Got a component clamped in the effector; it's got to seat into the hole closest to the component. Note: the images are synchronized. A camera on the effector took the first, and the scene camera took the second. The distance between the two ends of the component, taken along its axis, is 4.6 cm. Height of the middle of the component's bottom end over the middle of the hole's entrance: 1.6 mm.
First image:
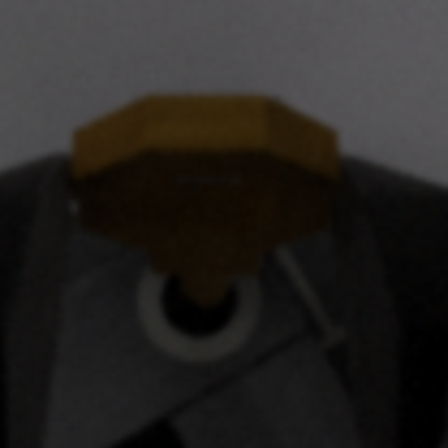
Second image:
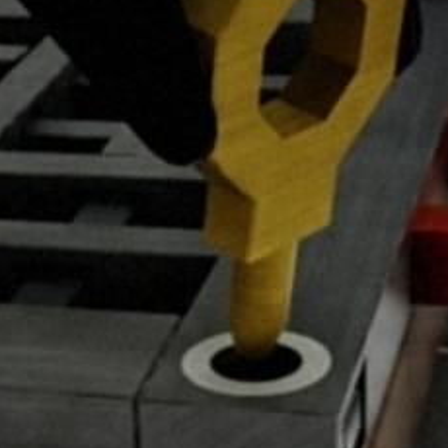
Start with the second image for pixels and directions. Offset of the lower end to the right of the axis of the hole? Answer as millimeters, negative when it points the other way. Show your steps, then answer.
Lower end at [253, 351], hole at [256, 361]
Gap along the axis ≈ 1.6 mm
Pushed straight in, it lands at [253, 365]
Its miss has a component of 2.5 px to the left
Scale that way ≈ 9.96 px/mm
Offset = 2.5 / 9.96 = 0.3 mm
Answer: -0.3
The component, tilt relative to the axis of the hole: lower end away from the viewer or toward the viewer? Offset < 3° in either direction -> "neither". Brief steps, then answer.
If it were straight, the component would be seen about 64° from end-on
It's seen about 57° from end-on
Its rear end leans 64 - 57 = 7° toward the viewer, so its lower end points away from the viewer
Answer: away
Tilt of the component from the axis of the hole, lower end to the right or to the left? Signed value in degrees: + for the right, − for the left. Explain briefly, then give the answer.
Lower end at [253, 351]
30 mm back along its center line: [284, 73]
If it were straight, that would be at [247, 58]
The difference has a component of 37.0 px to the right
At about 11.01 px/mm, that's 37.0 / 11.01 = 3.4 mm
Its rear end leans asin(3.4 / 30) = 7° that way, so its lower end points to the left
Answer: -7
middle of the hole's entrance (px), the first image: [199, 298]
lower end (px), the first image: [205, 292]
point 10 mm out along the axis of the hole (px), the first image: [197, 283]
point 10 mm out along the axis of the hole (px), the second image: [254, 270]
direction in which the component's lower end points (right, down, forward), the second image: [-0.05, 0.81, 0.59]
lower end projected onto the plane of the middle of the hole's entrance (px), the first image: [206, 295]
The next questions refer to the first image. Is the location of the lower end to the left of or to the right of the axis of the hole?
right
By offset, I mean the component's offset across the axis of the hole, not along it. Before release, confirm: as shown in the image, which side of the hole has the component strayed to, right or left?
Right
